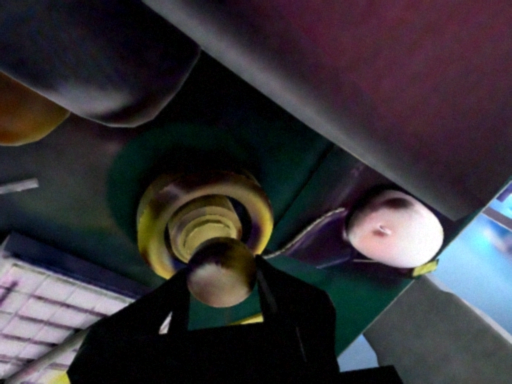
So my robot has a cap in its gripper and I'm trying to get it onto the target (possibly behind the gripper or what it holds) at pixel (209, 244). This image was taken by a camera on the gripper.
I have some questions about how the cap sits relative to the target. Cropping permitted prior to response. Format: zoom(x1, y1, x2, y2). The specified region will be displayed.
zoom(150, 140, 330, 320)
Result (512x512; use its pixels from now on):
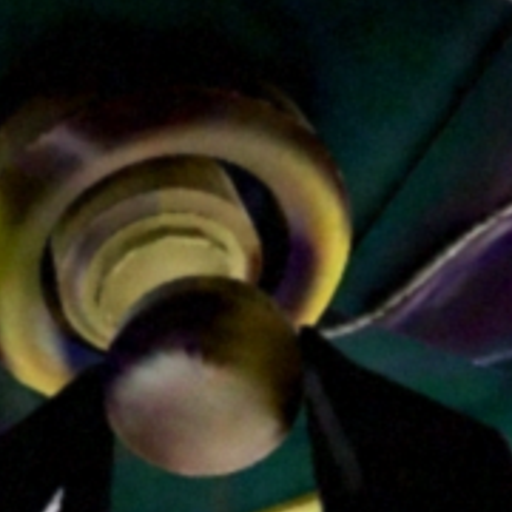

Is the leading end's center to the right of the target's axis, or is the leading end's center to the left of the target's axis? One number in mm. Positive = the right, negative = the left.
2.4

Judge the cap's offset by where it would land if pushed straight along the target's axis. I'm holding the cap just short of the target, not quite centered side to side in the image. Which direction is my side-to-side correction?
Leftward.

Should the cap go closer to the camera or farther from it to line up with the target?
Farther

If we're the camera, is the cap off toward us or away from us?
toward us

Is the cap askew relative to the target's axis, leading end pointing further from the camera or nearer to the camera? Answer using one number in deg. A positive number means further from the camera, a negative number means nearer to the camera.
18

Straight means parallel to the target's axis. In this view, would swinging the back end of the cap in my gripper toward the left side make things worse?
Yes

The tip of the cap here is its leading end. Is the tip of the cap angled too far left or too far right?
Too far right

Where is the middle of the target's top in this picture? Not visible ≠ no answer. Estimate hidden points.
x=170, y=296

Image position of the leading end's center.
x=205, y=365

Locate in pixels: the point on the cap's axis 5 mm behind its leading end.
x=204, y=377

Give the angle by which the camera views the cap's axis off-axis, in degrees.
27 degrees

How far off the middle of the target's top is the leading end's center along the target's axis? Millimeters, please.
32.9 mm

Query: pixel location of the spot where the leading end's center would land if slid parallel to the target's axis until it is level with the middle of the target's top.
x=173, y=272

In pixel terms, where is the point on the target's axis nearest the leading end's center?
x=201, y=391

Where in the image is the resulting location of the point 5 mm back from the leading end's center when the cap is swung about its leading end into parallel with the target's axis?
x=211, y=382
